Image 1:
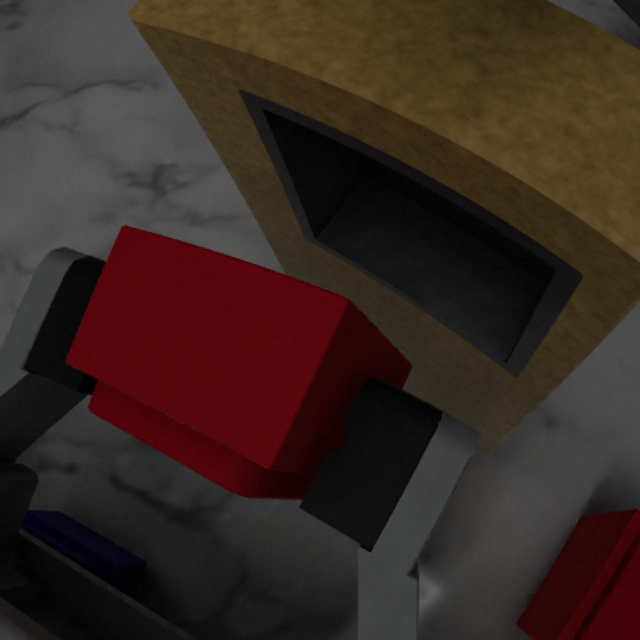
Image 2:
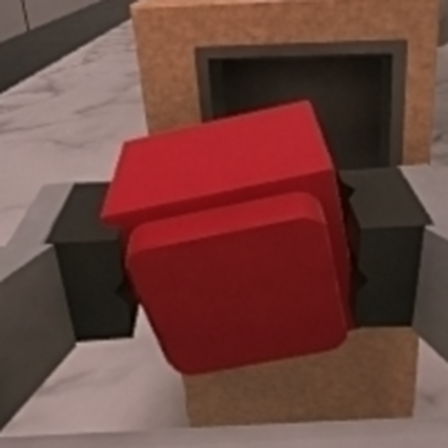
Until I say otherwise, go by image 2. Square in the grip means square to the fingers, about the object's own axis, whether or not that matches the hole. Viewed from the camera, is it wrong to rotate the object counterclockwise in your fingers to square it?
Yes

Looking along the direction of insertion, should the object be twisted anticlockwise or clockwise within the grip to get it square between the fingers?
clockwise

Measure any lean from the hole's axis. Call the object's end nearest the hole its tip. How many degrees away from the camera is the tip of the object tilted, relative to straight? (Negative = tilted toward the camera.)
-5.6°

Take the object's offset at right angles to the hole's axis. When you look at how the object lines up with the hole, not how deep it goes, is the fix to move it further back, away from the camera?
No

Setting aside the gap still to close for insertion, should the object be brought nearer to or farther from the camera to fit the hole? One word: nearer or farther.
nearer

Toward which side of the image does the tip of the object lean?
Left

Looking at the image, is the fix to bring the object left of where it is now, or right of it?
The fix is to bring it right.

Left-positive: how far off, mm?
10.1 mm

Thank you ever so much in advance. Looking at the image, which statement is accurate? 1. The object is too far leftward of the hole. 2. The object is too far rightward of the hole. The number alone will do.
1

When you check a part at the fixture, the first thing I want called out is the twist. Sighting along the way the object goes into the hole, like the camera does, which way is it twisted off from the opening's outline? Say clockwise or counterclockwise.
counterclockwise

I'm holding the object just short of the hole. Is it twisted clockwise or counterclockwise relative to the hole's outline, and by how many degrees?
Counterclockwise, 8.7 degrees.
